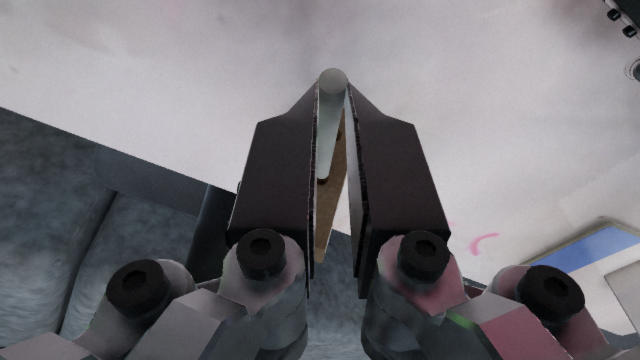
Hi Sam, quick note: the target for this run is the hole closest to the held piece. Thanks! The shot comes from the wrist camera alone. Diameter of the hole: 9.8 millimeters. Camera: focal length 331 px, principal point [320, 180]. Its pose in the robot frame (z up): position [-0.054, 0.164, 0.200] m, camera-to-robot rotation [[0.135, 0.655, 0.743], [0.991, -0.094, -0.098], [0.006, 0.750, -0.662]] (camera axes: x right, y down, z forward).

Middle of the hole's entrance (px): [320, 177]
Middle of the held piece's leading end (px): [321, 172]
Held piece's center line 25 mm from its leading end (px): [323, 160]
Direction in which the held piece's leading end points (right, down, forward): [-0.02, 0.21, 0.98]
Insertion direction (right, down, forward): [-0.04, 0.46, 0.89]
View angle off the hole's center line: 28°
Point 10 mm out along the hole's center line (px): [321, 169]
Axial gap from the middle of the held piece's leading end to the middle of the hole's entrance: 6.3 mm
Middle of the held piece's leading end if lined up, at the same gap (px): [321, 172]
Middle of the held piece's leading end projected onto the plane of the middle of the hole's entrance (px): [321, 177]
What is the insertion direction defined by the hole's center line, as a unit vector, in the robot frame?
[0.96, -0.17, -0.24]
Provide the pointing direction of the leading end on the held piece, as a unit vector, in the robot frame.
[0.86, -0.14, -0.49]
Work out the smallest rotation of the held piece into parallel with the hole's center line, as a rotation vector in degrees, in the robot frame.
[-3, -15, -1]
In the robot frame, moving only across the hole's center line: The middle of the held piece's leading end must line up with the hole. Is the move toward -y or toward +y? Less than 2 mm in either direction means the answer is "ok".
ok
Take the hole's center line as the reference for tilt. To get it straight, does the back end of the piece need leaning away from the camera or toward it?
Away from the camera
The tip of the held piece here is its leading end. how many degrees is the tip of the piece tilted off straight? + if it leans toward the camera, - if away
-15°
